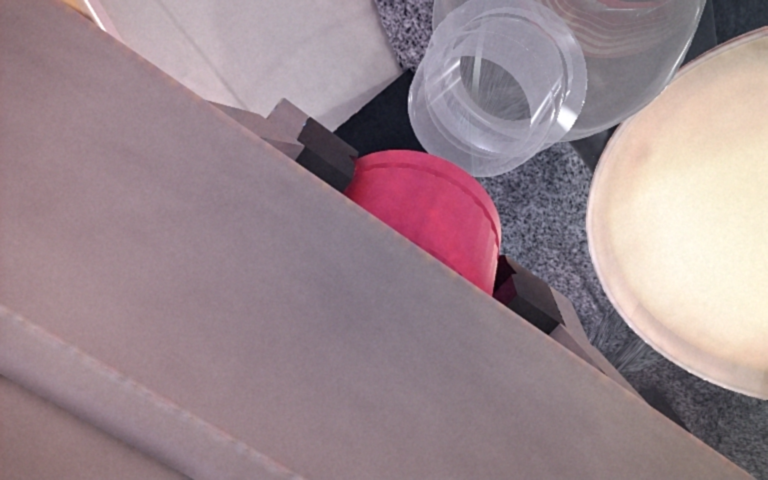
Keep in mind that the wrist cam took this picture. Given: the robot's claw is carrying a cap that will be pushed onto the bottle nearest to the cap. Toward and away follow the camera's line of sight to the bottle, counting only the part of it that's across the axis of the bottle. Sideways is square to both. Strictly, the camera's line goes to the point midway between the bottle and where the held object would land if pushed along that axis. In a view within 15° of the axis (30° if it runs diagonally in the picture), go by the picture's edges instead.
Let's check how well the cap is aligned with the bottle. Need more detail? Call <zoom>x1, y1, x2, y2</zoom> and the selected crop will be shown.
<zoom>170, 60, 560, 450</zoom>
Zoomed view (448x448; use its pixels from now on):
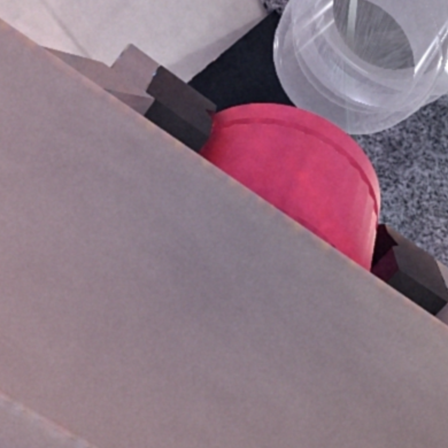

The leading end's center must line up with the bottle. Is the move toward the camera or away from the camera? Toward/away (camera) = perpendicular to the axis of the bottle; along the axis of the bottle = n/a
toward

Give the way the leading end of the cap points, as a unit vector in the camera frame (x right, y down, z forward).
[0.20, -0.60, 0.77]

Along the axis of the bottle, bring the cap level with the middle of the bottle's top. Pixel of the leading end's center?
x=324, y=131

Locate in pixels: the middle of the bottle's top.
x=346, y=63

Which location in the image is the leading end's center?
x=274, y=195

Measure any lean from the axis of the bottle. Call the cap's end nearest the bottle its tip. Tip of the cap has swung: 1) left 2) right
1

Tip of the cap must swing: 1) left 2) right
2

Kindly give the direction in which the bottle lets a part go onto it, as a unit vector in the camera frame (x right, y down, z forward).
[0.43, -0.52, 0.74]
